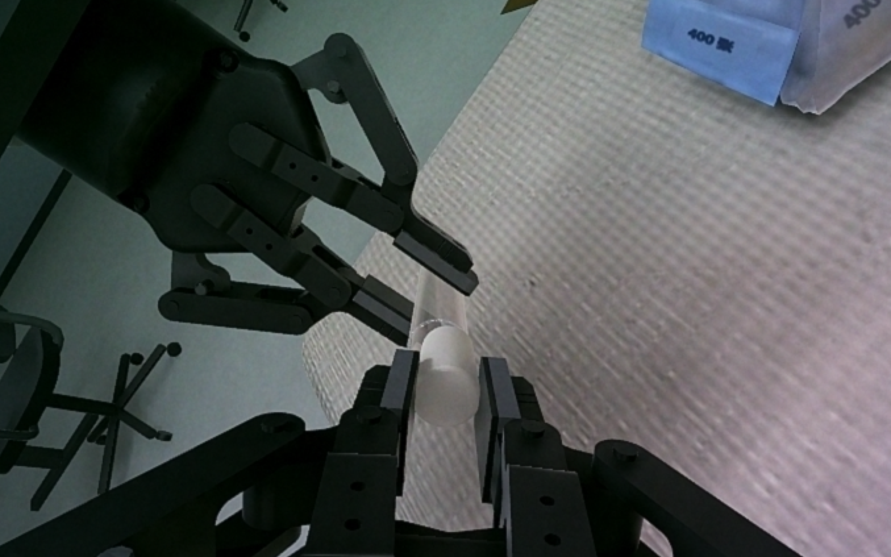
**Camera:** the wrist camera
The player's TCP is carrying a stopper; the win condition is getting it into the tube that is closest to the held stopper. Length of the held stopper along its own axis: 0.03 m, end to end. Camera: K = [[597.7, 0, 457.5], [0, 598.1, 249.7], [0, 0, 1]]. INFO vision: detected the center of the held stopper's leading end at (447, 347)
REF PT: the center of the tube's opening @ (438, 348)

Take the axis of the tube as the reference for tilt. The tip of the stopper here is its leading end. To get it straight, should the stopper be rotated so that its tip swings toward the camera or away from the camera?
Away from the camera

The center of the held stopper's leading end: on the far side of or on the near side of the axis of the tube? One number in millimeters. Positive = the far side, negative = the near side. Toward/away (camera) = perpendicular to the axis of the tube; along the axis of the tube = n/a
-0.9

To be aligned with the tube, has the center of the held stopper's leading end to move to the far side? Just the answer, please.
Yes

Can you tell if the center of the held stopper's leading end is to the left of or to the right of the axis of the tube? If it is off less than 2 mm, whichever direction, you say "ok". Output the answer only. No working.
Right

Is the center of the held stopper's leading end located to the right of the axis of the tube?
Yes
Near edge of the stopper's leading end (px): (447, 324)
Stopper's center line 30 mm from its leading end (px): (445, 399)
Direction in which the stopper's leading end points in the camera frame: [0.00, -0.31, 0.95]
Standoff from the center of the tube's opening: 1.2 mm
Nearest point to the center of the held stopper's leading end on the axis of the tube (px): (438, 350)
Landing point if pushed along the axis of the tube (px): (447, 346)
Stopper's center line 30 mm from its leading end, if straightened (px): (448, 387)
